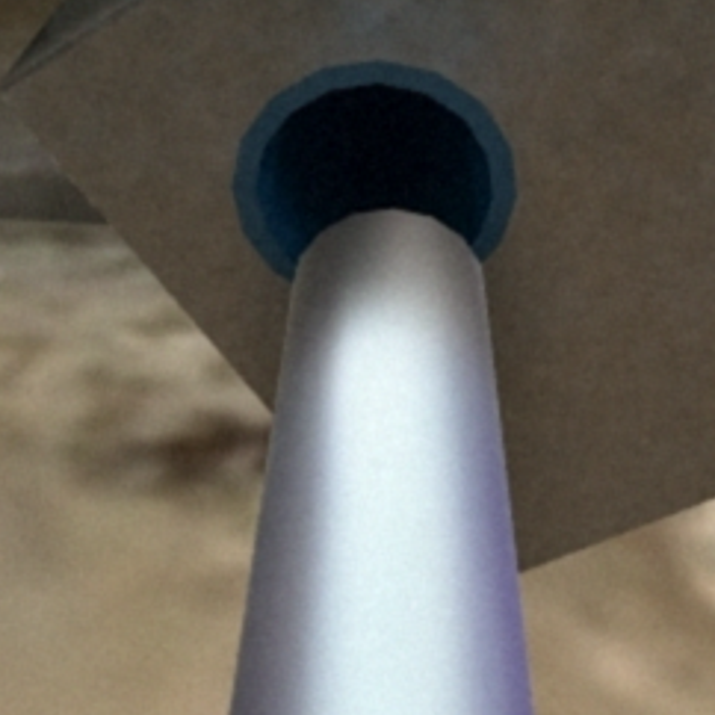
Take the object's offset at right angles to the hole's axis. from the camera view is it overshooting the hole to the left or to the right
to the right

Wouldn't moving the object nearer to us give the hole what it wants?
No
